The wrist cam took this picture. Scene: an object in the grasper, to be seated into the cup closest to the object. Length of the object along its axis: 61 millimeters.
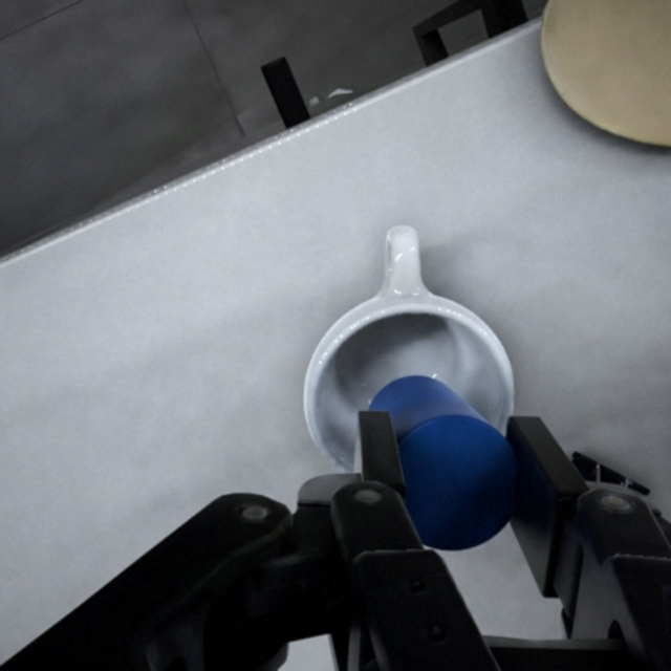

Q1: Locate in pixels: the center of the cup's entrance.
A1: (411, 405)

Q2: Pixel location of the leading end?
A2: (415, 425)

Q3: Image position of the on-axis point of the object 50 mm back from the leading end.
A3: (444, 470)

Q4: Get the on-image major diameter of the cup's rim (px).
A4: 191 px

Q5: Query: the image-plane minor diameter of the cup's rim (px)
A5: 173 px

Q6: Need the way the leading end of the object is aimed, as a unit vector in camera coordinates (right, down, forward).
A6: [-0.03, -0.09, 1.00]

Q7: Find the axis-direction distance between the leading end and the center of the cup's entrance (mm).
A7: 6 mm

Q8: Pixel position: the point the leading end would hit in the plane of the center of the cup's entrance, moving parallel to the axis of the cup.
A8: (412, 416)

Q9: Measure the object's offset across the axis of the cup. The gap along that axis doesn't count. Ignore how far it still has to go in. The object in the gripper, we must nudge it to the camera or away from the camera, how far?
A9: To the camera, 4 mm.

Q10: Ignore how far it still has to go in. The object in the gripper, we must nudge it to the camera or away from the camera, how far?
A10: To the camera, 4 mm.

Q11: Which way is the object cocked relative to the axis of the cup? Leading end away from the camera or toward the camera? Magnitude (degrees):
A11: away, 12°

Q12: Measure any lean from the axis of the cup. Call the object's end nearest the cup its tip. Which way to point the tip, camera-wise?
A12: Toward the camera.
